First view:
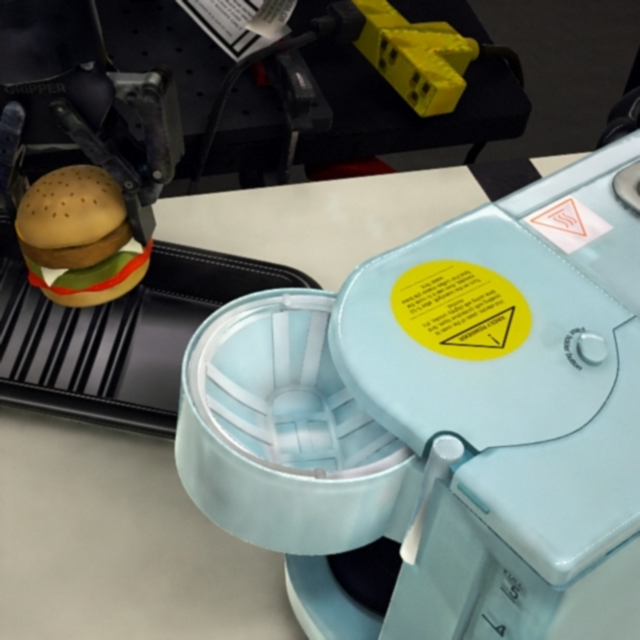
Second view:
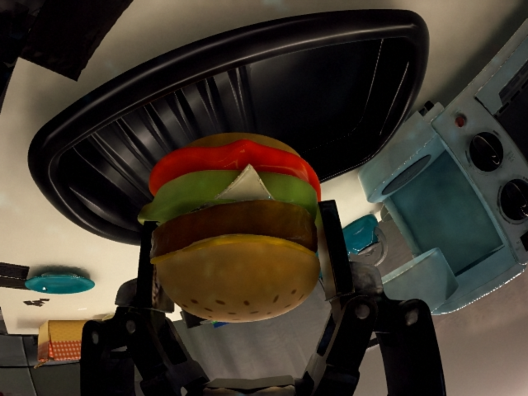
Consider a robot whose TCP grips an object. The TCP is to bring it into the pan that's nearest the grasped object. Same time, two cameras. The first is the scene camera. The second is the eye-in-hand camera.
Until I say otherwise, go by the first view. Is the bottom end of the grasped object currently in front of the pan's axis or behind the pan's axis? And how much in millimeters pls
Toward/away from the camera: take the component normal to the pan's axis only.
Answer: Behind, 18.8 mm

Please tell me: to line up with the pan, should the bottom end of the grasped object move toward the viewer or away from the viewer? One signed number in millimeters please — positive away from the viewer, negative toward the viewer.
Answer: -18.8
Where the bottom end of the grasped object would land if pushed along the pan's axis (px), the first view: (92, 294)
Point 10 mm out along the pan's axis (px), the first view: (122, 306)

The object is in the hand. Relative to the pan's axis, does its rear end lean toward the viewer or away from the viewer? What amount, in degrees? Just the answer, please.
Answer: Away, 6 deg

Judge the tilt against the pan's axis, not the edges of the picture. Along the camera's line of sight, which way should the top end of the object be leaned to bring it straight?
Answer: Toward the camera
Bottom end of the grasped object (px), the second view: (236, 181)
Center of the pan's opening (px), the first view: (121, 318)

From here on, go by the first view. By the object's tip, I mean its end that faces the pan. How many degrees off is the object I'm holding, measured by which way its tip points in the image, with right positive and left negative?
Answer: 17°

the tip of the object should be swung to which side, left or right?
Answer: left
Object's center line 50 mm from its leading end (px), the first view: (71, 203)
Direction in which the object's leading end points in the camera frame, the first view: [0.16, 0.76, 0.63]
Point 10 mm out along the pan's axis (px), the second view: (271, 168)
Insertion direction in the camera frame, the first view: [-0.14, 0.70, 0.70]
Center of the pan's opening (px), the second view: (265, 155)
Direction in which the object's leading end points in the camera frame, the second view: [-0.08, -0.88, 0.47]
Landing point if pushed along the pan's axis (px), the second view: (225, 153)
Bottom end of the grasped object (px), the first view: (93, 272)
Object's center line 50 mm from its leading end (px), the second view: (240, 286)
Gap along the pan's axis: 18.5 mm

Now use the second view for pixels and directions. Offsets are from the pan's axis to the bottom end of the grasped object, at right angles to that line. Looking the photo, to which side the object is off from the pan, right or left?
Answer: Left

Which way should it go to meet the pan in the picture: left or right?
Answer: Right
